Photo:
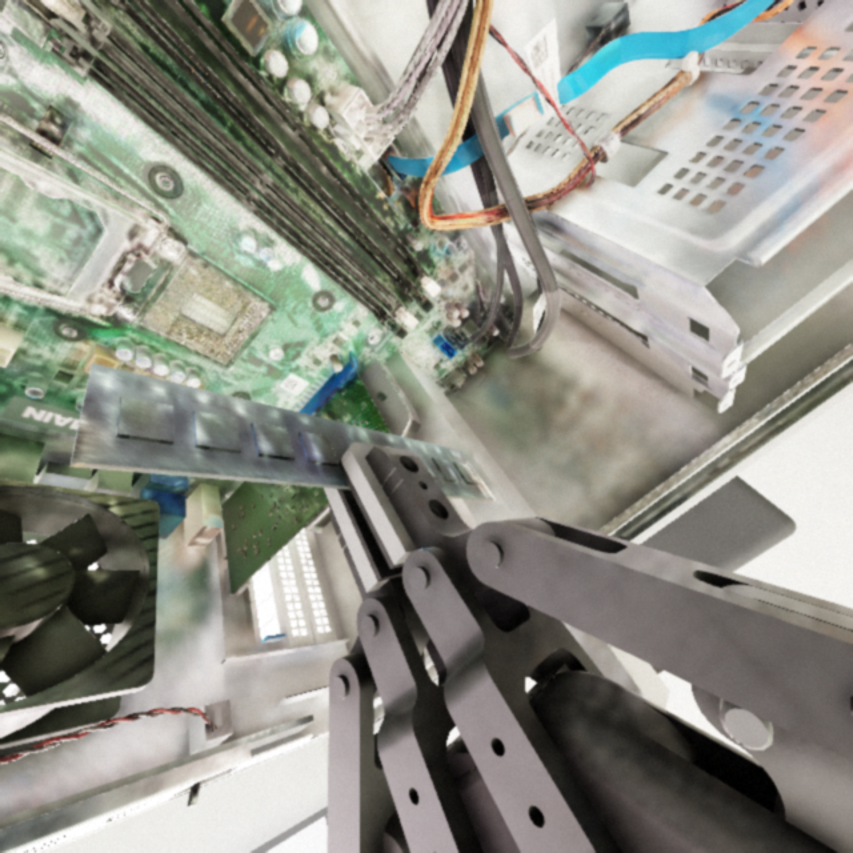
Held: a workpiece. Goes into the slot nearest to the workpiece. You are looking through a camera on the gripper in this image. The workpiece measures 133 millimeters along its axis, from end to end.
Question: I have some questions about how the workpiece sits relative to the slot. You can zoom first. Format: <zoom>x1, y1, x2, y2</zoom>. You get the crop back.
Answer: <zoom>200, 240, 600, 640</zoom>
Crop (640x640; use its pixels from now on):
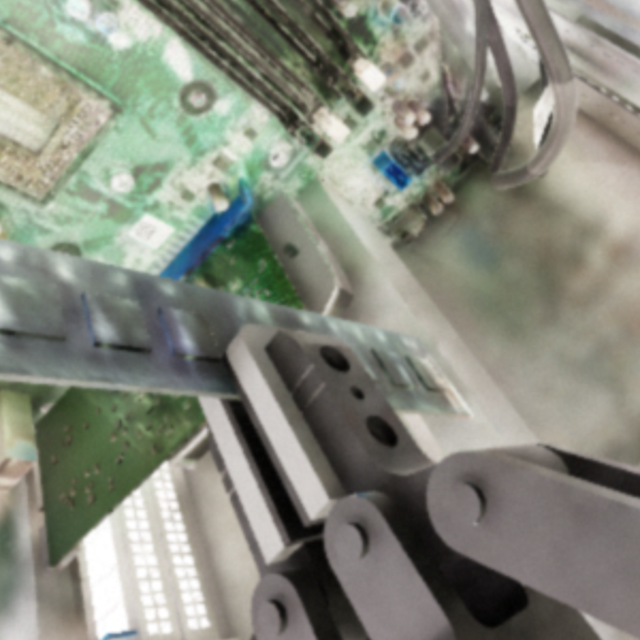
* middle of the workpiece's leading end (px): [443, 376]
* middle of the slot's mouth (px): [418, 426]
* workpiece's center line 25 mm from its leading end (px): [386, 366]
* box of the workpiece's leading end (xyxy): [415, 337, 474, 419]
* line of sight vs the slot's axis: 31°
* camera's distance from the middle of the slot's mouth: 17.5 cm
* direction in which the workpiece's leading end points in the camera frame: [0.68, 0.19, 0.71]
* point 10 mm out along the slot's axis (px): [401, 421]
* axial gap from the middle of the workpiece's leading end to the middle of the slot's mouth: 5 mm
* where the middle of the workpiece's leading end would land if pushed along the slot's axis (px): [451, 380]
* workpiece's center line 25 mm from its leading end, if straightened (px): [398, 353]
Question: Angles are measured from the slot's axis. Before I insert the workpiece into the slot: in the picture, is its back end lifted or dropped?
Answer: Dropped
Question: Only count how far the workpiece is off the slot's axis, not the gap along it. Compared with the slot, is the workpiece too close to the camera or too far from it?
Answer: Too close
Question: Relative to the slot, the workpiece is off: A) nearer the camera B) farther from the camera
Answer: A
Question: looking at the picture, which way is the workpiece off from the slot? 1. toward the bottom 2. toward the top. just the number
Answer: 2
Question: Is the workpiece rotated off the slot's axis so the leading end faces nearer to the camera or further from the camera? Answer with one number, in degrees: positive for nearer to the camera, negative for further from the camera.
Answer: 5
